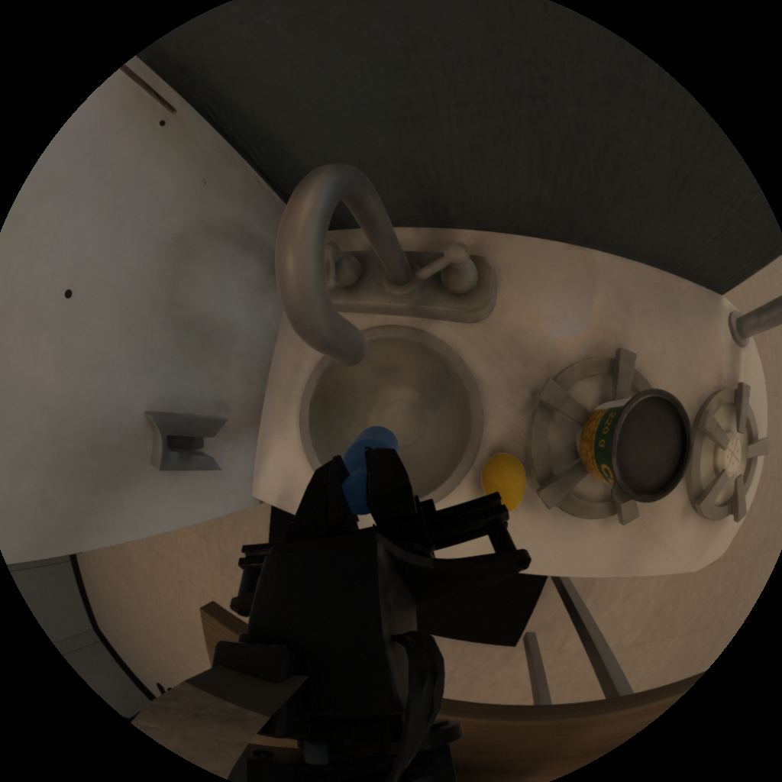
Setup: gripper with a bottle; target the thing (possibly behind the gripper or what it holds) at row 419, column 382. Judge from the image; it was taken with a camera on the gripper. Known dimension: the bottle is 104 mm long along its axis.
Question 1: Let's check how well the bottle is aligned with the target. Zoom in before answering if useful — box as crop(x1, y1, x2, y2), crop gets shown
crop(290, 290, 650, 650)
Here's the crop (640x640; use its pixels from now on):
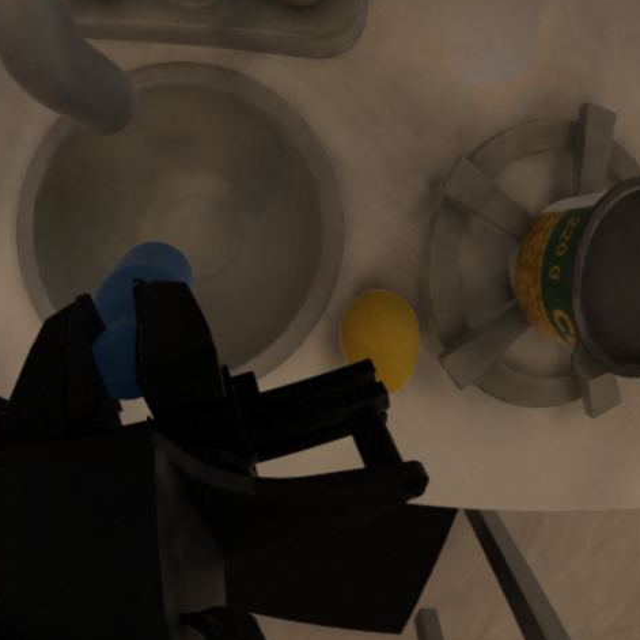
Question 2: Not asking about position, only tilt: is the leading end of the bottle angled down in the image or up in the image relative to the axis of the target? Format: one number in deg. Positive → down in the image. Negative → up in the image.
-8
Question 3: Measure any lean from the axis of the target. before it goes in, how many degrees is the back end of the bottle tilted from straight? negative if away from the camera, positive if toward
+13°
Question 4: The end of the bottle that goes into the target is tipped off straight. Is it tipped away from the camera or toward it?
away
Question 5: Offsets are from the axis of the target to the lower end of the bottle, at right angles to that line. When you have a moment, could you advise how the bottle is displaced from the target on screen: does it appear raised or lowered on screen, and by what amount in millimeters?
Lowered, 21 mm
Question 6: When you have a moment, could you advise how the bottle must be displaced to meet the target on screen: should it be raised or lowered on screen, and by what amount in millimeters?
Raised, 21 mm
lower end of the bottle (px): (154, 279)
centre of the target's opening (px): (164, 230)
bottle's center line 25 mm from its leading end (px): (150, 292)
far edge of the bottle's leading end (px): (116, 283)
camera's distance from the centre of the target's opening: 23.6 cm
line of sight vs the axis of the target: 16°
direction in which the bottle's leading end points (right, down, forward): [0.02, 0.00, 1.00]
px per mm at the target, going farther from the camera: 2.1
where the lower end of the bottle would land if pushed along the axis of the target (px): (166, 276)
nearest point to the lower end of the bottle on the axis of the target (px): (152, 229)
